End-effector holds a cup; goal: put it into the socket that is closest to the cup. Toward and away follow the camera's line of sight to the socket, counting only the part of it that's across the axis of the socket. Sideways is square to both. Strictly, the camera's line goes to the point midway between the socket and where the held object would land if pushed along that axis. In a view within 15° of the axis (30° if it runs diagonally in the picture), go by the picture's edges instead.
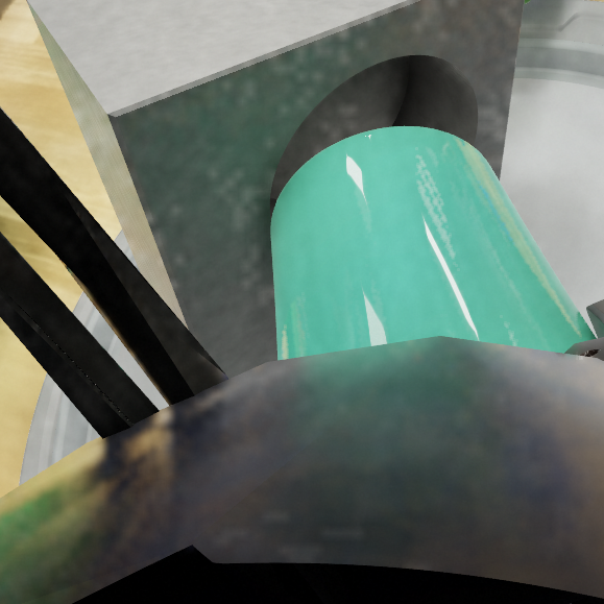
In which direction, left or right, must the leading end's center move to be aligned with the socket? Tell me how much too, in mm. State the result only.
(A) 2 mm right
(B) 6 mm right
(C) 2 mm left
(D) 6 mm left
B

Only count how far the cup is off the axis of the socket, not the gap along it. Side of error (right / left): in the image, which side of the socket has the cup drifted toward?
Left

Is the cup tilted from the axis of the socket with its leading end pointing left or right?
right

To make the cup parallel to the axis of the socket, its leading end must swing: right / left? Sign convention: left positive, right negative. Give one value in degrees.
20

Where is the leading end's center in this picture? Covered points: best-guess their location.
[383, 205]

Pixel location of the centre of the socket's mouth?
[379, 170]

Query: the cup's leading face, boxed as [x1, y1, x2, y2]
[276, 122, 485, 273]

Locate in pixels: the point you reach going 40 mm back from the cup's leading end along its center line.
[420, 332]

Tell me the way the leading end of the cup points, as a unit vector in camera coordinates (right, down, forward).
[-0.22, -0.80, 0.56]

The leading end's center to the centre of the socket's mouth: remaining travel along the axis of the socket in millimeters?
11 mm

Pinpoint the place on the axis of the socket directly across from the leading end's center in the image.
[402, 193]

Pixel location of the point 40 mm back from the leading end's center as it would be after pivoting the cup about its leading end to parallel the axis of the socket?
[478, 306]

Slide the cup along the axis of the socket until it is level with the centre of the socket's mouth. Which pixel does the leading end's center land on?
[360, 181]
